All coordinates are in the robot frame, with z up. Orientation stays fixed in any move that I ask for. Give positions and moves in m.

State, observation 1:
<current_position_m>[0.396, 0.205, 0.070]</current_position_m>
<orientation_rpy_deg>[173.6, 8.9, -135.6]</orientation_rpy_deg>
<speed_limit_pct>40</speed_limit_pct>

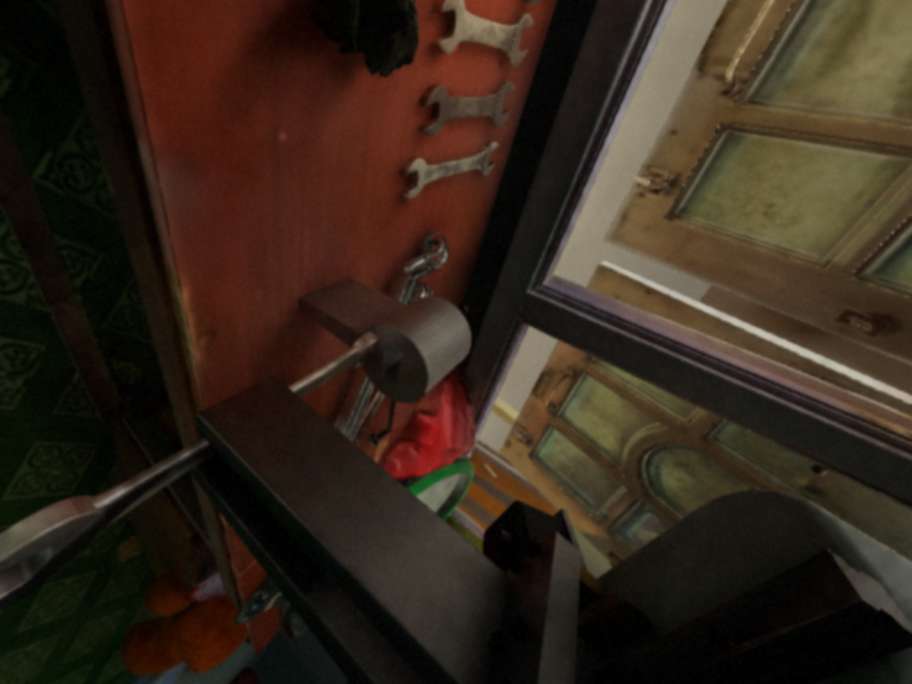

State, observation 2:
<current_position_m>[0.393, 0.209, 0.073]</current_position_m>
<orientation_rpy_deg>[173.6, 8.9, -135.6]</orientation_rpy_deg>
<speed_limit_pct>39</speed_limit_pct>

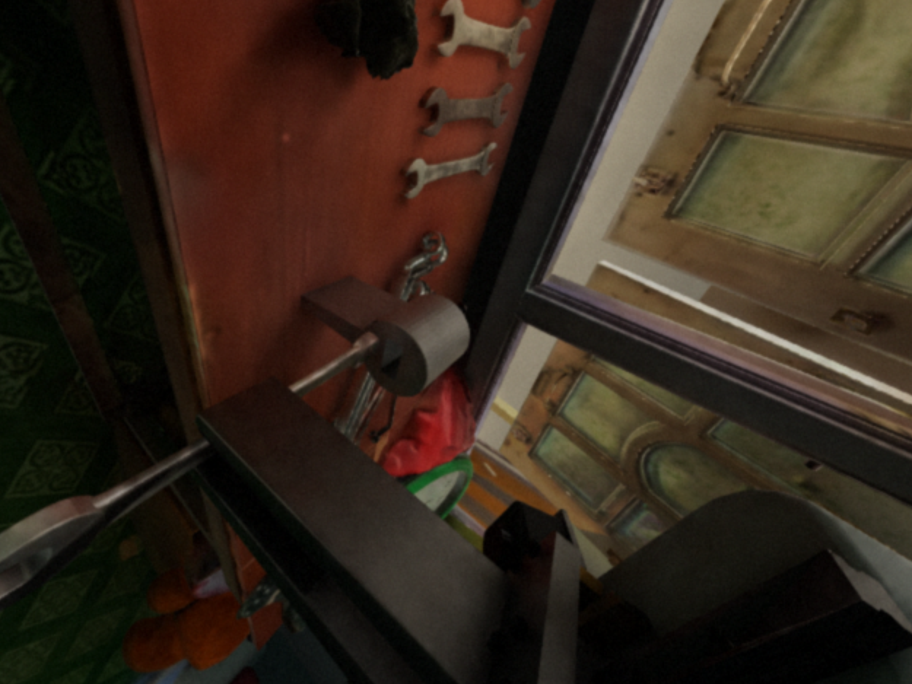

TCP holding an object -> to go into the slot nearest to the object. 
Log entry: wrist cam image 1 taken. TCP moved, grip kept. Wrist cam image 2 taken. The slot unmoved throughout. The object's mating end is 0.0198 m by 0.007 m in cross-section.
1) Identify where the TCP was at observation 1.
[0.396, 0.205, 0.070]
